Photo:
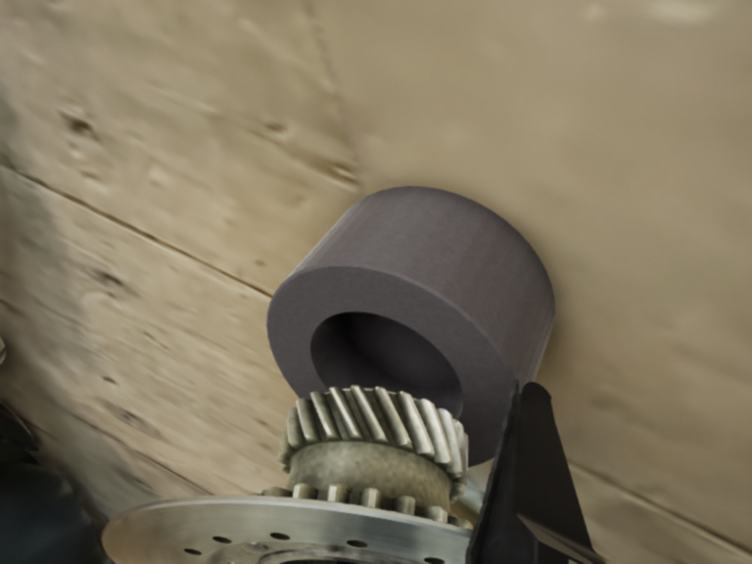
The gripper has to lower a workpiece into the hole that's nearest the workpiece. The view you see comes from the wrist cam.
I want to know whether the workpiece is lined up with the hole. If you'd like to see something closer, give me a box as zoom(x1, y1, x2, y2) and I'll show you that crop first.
zoom(250, 204, 610, 564)
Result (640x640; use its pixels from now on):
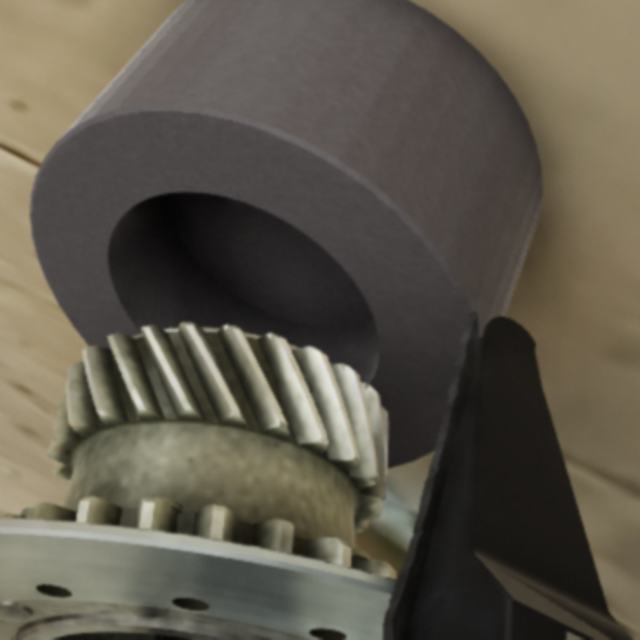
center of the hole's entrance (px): [237, 308]
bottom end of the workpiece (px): [227, 396]
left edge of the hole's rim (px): [111, 233]
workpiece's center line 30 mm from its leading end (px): [196, 605]
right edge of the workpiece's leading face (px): [374, 433]
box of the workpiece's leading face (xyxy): [73, 313, 384, 463]
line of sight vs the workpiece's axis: 63.6°
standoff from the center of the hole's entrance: 19 mm
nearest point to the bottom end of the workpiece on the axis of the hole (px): [186, 395]
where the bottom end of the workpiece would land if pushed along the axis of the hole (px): [276, 307]
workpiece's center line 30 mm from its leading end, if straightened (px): [129, 570]

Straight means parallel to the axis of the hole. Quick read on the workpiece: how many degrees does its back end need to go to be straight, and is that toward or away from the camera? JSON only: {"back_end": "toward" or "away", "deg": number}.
{"back_end": "toward", "deg": 4.7}

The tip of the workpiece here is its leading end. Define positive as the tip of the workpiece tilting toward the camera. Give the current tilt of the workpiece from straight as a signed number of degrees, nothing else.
4.7

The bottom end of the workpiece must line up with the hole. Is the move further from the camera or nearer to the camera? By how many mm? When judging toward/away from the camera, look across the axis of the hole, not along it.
further, 5 mm

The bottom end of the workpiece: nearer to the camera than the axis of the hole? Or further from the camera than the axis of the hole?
nearer

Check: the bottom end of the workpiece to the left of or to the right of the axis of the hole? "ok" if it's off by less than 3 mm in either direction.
right

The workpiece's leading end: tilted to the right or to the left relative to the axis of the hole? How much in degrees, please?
left, 19.1°

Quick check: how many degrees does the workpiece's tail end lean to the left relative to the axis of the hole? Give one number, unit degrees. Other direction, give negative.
-19.1
